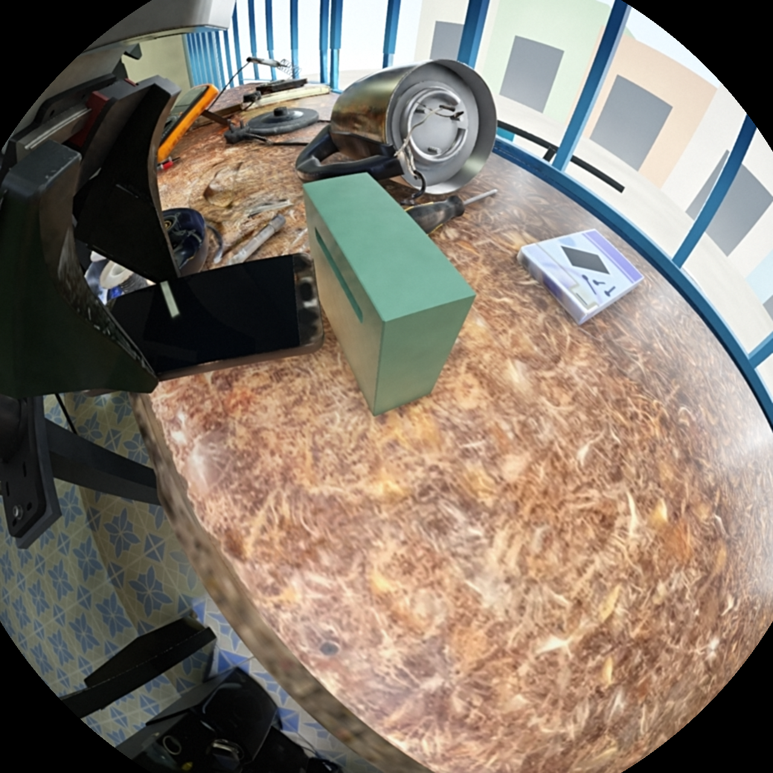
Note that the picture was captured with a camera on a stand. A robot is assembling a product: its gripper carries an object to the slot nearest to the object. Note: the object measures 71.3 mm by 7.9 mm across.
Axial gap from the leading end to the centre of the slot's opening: 10.5 mm

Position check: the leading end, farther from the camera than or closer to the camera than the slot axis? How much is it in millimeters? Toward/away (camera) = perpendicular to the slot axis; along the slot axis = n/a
Unclear from this view: probably between 4.0 mm farther and 15.0 mm farther. I'd look again from closer, or from another side.
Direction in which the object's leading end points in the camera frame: [0.97, -0.16, 0.20]
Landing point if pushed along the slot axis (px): (336, 289)
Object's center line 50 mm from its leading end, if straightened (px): (230, 326)
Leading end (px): (318, 294)

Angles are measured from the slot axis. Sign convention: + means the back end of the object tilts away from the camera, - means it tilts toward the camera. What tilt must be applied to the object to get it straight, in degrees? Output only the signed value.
-7

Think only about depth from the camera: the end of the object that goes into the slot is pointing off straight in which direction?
Toward the camera
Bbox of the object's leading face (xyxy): [313, 255, 325, 344]
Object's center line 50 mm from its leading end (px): (228, 310)
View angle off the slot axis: 78°
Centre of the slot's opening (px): (335, 269)

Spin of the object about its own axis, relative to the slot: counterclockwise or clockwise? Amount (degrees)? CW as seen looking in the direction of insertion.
Counterclockwise, 1°

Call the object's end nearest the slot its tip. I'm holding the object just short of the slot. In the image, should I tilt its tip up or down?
Up

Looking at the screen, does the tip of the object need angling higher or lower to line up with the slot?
Higher
